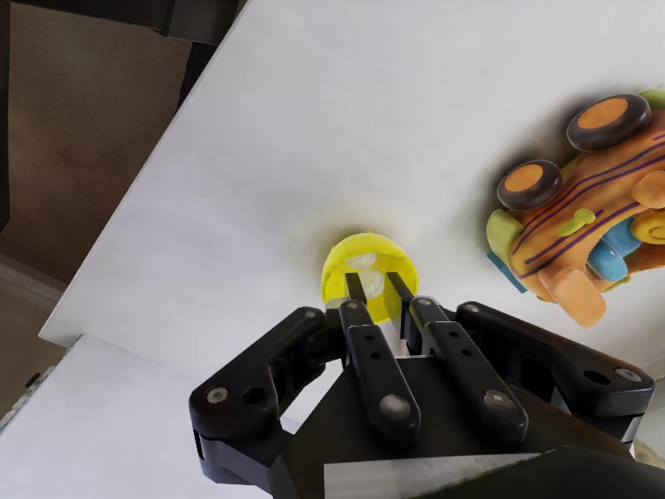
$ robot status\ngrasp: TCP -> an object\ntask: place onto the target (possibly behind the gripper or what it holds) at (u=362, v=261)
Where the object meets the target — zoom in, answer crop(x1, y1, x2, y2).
crop(310, 200, 410, 300)
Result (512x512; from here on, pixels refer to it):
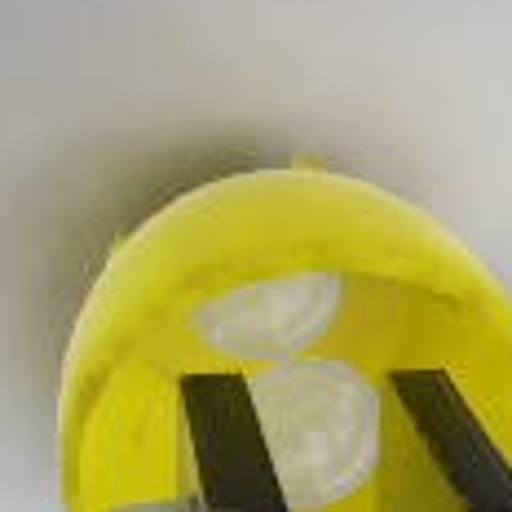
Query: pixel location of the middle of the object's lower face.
(297, 420)
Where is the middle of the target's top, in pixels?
(268, 314)
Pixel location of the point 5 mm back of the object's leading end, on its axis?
(305, 447)
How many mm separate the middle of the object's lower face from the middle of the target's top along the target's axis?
19.5 mm
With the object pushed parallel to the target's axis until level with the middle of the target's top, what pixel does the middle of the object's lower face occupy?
(271, 324)
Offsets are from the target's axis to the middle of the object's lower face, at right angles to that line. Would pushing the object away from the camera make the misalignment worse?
Yes
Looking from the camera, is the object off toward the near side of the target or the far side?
Far side
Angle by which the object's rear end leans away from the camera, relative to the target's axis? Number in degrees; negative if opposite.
-1
